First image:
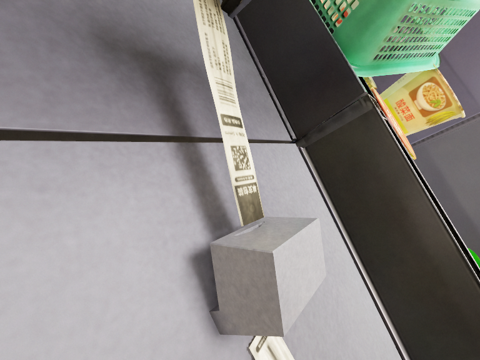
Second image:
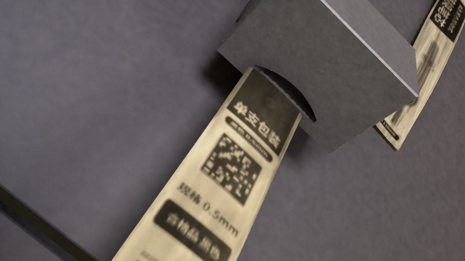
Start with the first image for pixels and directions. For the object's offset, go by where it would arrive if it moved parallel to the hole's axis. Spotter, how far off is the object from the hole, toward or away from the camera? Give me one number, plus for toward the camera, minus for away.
-4 mm
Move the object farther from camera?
No
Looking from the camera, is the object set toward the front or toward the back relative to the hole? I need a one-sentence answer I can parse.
It is set toward the back.
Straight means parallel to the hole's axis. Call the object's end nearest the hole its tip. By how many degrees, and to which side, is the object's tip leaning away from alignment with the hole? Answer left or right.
4 degrees, right
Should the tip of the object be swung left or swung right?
It should be swung left.
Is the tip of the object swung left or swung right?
It's swung right.
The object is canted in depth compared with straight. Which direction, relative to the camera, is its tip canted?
Toward the camera
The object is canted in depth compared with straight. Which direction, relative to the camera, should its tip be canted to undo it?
Away from the camera
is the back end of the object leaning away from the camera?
yes
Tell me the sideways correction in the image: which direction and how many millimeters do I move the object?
Left, 1 mm
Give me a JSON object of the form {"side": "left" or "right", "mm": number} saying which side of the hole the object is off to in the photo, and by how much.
{"side": "right", "mm": 1}
